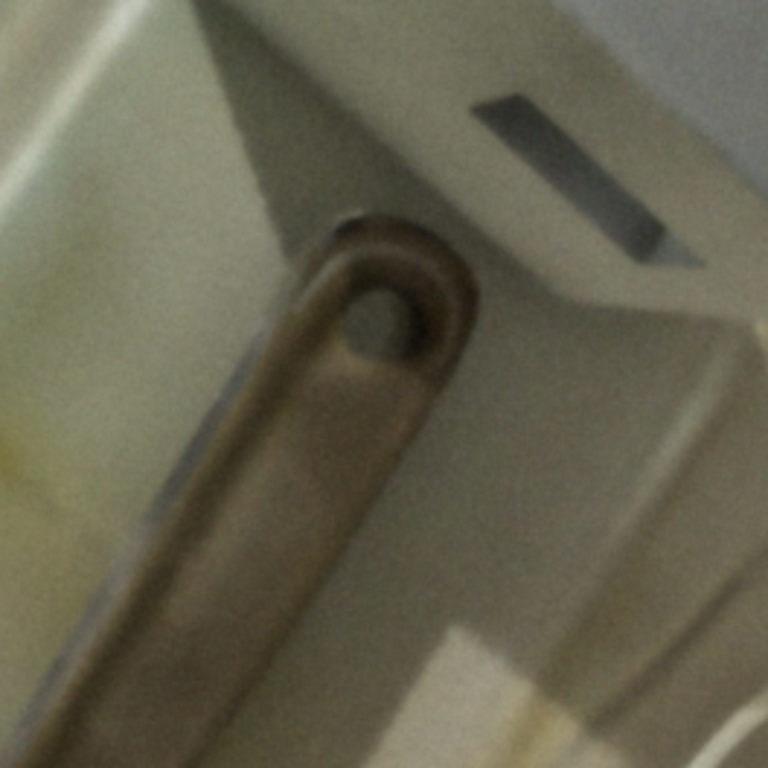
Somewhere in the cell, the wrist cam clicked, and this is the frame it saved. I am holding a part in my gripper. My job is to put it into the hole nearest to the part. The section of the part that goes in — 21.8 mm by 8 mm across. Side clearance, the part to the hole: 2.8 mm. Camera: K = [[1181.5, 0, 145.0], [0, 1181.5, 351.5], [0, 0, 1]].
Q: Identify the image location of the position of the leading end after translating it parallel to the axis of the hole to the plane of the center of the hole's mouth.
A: (483, 160)
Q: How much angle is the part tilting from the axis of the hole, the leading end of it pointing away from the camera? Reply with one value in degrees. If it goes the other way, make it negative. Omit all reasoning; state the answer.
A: -3
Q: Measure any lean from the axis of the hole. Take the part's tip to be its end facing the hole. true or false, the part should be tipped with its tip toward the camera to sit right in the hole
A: false
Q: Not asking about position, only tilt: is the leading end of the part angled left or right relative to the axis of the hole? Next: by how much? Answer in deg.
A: Left, 6°
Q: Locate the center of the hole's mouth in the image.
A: (584, 185)
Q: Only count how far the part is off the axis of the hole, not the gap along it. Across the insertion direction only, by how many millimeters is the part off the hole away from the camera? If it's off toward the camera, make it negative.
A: +13.1 mm
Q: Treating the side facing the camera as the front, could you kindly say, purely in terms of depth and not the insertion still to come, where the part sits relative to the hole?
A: Behind it
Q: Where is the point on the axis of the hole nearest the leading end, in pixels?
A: (519, 266)
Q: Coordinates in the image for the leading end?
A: (425, 233)
